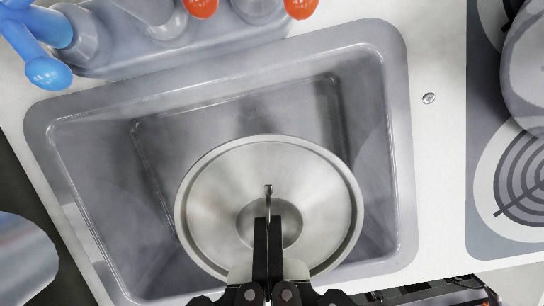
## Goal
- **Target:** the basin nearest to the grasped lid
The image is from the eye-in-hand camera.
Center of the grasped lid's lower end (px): (269, 216)
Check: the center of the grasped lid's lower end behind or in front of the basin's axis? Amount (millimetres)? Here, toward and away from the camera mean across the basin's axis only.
5 mm behind
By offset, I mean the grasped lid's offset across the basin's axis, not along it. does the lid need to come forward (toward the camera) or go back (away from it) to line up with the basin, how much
forward, 5 mm
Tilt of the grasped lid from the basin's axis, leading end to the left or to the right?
Left
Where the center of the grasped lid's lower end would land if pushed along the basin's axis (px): (269, 208)
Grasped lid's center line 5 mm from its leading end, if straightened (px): (269, 220)
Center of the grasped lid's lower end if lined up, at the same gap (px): (232, 203)
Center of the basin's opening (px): (235, 195)
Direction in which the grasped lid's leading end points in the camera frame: [-0.02, -0.35, 0.94]
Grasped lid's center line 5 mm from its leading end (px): (269, 221)
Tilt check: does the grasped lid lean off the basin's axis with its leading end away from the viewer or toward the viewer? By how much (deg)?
6° toward
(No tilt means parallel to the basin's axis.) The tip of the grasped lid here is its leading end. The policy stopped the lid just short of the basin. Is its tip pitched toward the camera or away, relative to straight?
Its tip is pitched toward the camera.
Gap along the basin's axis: 11 mm
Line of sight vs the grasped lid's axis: 38°
